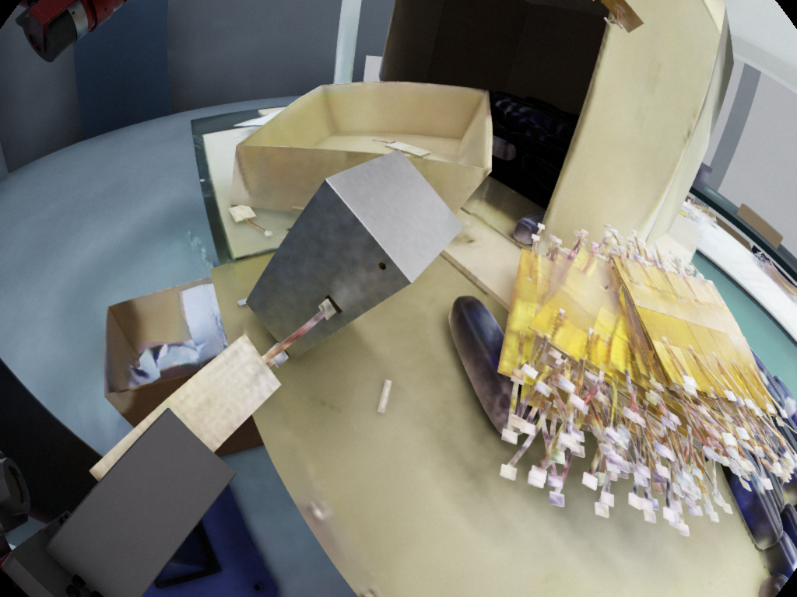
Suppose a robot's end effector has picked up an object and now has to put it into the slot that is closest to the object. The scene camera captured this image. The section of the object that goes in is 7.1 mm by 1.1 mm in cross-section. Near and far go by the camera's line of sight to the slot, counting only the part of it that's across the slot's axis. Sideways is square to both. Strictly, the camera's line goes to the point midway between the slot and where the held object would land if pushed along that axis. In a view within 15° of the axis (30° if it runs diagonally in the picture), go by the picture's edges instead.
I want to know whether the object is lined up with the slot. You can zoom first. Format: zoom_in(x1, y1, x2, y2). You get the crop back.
zoom_in(270, 260, 370, 360)
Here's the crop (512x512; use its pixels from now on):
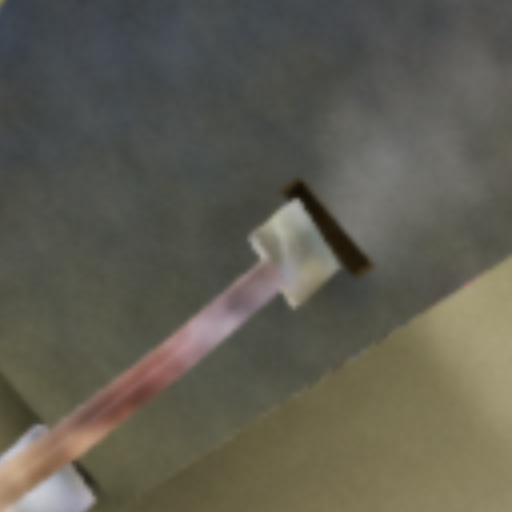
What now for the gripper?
Swing the object's back end 5° further from the camera, pivoting on its leading end. Turn it 14° anticlockwise, as seen from its back end. Then guide it straight in.
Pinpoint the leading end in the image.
(316, 233)
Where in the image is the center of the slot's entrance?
(327, 228)
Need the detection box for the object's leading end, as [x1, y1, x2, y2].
[292, 197, 341, 269]
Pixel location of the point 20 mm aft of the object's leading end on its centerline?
(166, 360)
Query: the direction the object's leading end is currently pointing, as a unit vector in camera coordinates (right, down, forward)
[0.46, -0.48, 0.75]
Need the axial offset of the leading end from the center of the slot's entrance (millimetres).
1 mm
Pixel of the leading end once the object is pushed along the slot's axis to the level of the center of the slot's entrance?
(324, 227)
